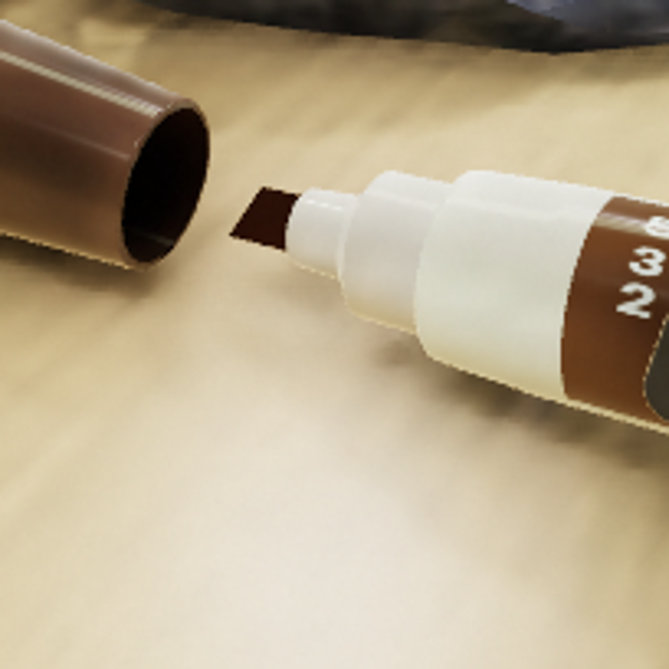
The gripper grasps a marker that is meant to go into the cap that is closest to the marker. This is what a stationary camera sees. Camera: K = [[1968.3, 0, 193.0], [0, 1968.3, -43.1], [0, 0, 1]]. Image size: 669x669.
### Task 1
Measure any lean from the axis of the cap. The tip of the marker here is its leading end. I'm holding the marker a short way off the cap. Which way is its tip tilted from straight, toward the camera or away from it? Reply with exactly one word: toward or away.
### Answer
away
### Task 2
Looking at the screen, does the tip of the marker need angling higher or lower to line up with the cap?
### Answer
Higher
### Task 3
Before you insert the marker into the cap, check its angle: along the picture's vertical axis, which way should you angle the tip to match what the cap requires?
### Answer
Up
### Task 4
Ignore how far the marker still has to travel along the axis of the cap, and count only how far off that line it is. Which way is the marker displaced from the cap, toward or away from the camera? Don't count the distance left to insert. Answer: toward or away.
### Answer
away
